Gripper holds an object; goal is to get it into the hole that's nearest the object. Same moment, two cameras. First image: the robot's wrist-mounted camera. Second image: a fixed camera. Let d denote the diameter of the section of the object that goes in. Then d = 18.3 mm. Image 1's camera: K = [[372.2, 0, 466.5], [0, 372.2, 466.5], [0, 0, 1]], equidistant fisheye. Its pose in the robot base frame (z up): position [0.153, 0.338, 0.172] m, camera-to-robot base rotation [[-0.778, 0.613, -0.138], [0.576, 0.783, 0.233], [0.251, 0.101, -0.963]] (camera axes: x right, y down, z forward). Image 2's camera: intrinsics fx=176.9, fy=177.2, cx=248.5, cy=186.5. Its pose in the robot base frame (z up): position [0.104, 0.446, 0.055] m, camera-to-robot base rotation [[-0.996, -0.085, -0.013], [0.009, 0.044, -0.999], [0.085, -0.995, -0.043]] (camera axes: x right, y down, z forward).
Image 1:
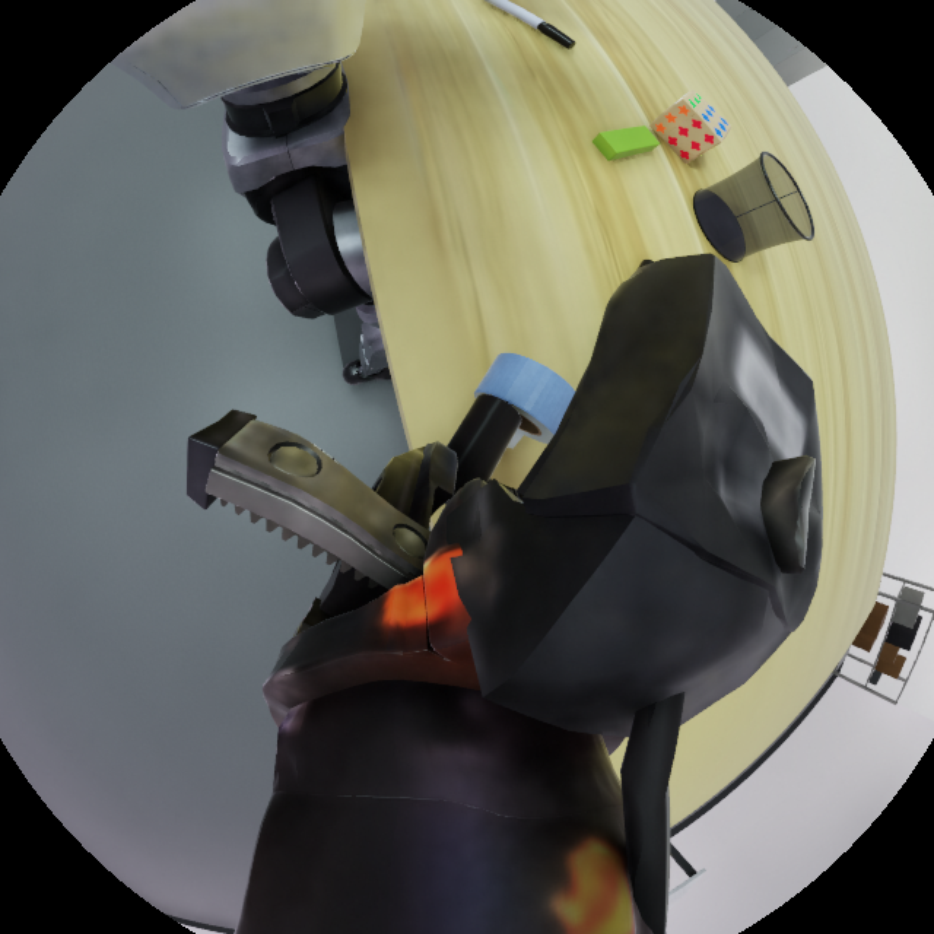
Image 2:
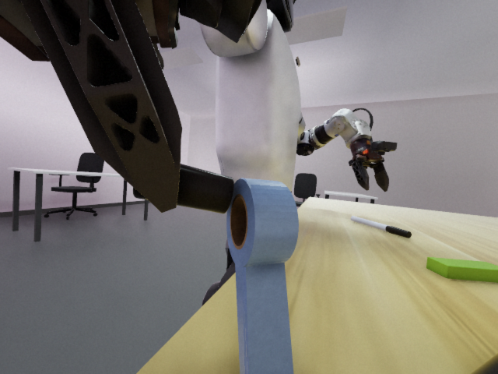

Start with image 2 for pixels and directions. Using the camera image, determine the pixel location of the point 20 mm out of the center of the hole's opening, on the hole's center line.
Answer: (190, 221)
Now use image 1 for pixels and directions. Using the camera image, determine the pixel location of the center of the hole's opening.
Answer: (515, 419)
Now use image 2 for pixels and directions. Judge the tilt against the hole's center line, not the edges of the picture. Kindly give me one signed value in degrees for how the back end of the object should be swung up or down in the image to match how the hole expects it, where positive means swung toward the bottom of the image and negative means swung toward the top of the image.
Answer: +10°
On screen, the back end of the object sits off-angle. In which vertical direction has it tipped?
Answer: Up
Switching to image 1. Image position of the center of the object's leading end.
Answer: (499, 408)
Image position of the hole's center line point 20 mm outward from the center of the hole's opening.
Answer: (489, 462)
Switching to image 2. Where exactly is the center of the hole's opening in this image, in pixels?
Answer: (237, 221)
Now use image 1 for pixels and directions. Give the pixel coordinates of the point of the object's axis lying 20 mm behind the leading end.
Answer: (472, 455)
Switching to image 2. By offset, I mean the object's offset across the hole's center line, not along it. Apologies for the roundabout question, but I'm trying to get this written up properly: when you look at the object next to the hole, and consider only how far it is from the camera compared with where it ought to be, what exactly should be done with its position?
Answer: Move it closer to the camera
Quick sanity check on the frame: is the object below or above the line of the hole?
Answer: Above
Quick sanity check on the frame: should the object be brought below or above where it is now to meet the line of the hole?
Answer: Below
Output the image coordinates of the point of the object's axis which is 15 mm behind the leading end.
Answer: (197, 188)
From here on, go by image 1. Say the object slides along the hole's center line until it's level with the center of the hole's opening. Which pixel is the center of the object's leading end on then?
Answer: (503, 403)
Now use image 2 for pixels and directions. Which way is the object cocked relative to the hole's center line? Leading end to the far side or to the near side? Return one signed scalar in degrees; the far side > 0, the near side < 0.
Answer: 0
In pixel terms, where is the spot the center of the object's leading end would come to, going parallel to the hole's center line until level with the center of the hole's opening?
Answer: (232, 195)
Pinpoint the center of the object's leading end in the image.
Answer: (228, 195)
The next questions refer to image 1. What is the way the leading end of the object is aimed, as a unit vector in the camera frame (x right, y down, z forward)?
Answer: [0.49, -0.84, 0.21]
